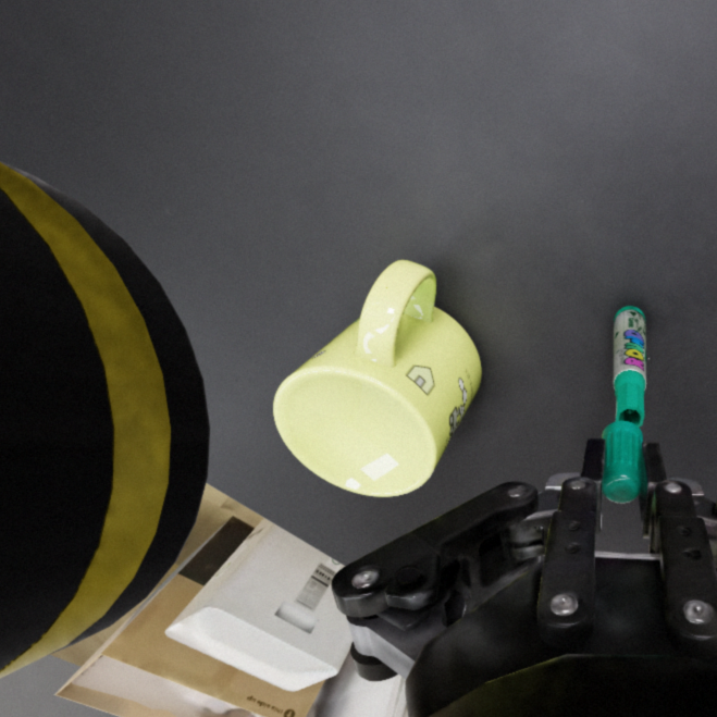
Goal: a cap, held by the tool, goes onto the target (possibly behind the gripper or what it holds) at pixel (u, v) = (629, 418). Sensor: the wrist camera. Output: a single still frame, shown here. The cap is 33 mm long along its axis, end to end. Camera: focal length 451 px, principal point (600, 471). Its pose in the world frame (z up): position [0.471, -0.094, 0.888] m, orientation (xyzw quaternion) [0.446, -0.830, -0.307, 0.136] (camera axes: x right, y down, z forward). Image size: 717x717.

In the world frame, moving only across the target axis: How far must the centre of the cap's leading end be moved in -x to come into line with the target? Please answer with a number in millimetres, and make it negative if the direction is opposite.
1.4

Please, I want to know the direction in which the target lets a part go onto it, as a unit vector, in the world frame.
[0.00, 0.00, -1.00]

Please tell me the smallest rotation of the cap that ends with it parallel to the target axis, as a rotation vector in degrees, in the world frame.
[1, 2, 0]

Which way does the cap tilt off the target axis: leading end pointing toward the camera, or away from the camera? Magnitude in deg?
2.1 deg toward

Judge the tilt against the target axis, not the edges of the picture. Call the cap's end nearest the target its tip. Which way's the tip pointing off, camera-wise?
Toward the camera.

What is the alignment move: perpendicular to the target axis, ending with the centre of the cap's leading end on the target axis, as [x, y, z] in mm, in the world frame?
[-1.4, -3.1, 0.0]

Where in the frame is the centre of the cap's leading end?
(621, 437)

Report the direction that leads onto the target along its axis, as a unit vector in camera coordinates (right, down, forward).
[0.05, -0.63, 0.77]

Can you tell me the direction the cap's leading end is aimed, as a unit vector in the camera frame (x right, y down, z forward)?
[0.05, -0.66, 0.75]

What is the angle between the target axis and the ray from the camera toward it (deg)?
32.5

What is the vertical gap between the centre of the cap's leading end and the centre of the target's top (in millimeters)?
13.7

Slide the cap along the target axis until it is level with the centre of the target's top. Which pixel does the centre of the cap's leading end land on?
(622, 419)

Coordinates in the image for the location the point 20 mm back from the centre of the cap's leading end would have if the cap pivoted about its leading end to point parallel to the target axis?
(621, 467)
